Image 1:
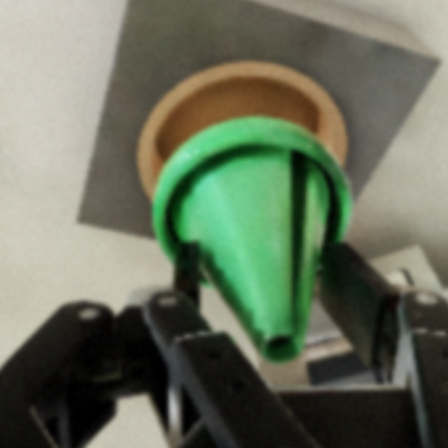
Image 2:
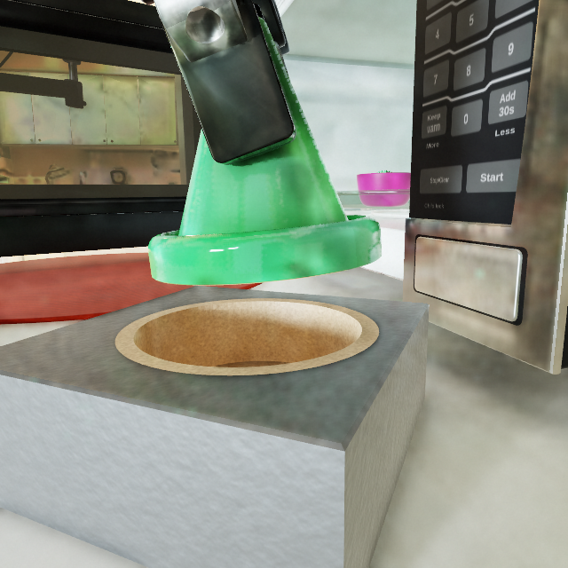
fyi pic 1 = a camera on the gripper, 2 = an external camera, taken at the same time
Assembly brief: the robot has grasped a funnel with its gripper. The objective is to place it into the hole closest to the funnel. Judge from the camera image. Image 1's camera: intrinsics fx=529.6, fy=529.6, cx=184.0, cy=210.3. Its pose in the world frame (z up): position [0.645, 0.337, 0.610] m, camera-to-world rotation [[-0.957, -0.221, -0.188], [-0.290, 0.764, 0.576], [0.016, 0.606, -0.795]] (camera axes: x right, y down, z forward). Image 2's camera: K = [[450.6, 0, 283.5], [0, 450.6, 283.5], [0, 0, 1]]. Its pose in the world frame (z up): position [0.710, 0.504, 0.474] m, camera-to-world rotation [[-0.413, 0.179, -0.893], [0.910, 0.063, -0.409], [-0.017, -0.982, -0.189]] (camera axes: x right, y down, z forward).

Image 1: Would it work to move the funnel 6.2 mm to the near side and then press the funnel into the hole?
No. Swing the funnel's rear end 4 degrees to the far side, pivoting on its leading end. Then make that move, and slide it straight in.
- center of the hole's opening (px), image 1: (241, 161)
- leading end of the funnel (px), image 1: (249, 205)
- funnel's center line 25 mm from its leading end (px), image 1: (258, 246)
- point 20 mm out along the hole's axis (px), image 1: (247, 191)
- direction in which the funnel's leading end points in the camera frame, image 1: [-0.02, -0.55, 0.84]
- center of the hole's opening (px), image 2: (249, 326)
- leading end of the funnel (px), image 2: (267, 263)
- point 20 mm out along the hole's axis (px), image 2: (247, 264)
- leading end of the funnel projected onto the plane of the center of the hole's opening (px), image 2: (269, 325)
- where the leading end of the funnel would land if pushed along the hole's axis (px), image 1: (243, 175)
